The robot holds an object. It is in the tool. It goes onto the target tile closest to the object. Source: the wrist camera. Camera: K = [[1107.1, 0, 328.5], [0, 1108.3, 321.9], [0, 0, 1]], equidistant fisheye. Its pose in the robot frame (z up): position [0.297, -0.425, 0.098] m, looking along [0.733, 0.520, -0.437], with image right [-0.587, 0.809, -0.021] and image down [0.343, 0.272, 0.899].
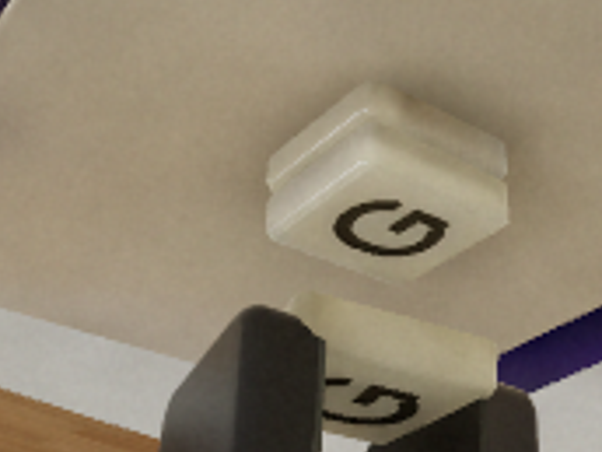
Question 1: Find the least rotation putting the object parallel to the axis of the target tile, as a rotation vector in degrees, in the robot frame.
[-4, -3, 0]
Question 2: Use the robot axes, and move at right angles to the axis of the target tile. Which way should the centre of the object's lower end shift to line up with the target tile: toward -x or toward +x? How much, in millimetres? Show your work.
Move to the right ≈ 2.3 mm, along [-0.62, 0.79, 0.00]
Move further from the camera ≈ 6.6 mm, along [0.79, 0.62, 0.00]
x: 2.3 × -0.62 + 6.6 × 0.79 = 3.8 mm
Answer: +x, 3.8 mm
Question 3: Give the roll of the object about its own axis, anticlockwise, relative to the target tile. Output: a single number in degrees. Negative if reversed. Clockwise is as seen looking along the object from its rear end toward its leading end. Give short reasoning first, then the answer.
Across its leading end, its midline runs from (265,328) to (456,377)
Matched to the target tile, that would run from (277,319) to (441,385)
So it's rolled about 15° anticlockwise
Answer: 15
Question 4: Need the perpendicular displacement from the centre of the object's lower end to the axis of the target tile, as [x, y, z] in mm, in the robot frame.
[3.8, 5.9, 0.0]
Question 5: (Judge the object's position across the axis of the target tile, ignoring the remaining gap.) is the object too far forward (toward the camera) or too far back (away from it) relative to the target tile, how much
too far forward, 6.6 mm
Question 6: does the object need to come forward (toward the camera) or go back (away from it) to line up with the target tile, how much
back, 6.6 mm
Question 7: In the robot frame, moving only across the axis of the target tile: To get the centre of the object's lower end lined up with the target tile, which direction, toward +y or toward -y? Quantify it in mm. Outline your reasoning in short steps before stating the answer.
Move to the right ≈ 2.3 mm, along [-0.62, 0.79, 0.00]
Move further from the camera ≈ 6.6 mm, along [0.79, 0.62, 0.00]
y: 2.3 × 0.79 + 6.6 × 0.62 = 5.9 mm
Answer: +y, 5.9 mm
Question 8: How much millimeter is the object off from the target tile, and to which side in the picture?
2.3 mm to the left
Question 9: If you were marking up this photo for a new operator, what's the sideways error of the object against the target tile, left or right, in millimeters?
Left, 2.3 mm
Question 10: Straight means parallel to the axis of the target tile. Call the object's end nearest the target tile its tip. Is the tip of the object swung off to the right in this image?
Yes.
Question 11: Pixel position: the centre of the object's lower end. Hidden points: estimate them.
(363,354)
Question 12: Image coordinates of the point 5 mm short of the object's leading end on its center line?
(358,404)
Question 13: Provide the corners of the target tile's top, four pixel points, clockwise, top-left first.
(259,240), (370,159), (517,225), (400,292)
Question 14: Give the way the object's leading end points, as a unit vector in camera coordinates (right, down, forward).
[0.11, -0.89, 0.43]
